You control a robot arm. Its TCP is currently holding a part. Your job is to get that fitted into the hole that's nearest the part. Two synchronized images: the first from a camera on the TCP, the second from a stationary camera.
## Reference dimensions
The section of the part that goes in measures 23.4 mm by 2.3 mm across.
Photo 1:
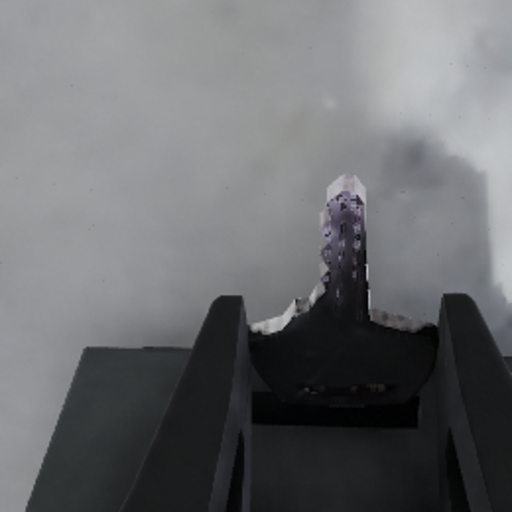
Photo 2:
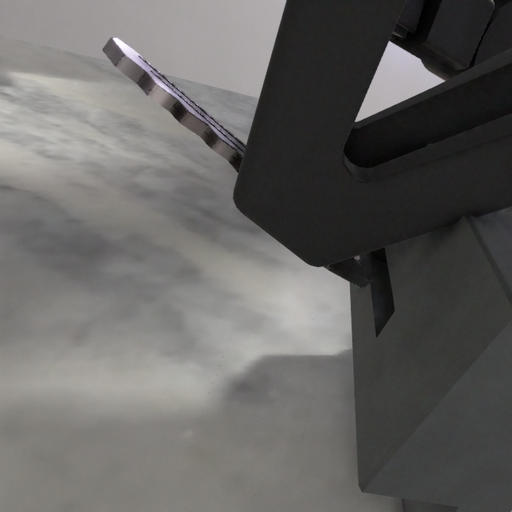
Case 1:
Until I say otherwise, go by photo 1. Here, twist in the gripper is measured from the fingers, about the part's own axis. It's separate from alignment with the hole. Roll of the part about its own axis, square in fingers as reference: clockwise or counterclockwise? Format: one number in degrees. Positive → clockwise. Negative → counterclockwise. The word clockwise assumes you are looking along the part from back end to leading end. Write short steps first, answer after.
Across its leading end, its midline runs from (282, 399) to (403, 401)
Square in the fingers, that would run from (282, 400) to (403, 399)
So it's rolled about 2° clockwise
Answer: 2
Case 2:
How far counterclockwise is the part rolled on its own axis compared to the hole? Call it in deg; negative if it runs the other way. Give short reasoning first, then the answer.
Across its leading end, its midline runs from (282, 399) to (403, 401)
Matched to the hole, that would run from (282, 397) to (403, 402)
So it's rolled about 2° counterclockwise
Answer: 2
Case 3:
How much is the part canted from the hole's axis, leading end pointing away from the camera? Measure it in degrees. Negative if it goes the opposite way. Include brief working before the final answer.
If it were straight, the part would be seen about 45° from end-on
It's seen about 28° from end-on
Its back end leans 45 - 28 = 17° closer to the camera, so its leading end points farther from the camera
Answer: 17
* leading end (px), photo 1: (342, 400)
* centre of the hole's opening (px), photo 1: (320, 409)
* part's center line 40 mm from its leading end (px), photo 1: (346, 220)
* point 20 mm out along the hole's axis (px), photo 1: (317, 296)
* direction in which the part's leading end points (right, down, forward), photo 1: [0.02, 0.57, 0.82]
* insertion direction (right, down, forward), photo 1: [0.03, 0.79, 0.61]
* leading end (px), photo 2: (369, 265)
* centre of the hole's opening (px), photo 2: (379, 278)
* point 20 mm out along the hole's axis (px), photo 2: (270, 231)
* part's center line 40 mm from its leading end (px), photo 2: (155, 81)
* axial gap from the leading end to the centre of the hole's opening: 1.8 mm
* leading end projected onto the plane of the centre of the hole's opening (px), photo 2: (377, 269)
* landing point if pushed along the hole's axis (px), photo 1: (342, 409)
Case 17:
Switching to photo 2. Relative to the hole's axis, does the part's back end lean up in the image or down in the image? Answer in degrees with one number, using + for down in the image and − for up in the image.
-16
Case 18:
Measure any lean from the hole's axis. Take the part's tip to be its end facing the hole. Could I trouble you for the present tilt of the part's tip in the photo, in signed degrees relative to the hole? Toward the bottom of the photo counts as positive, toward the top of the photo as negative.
+16°
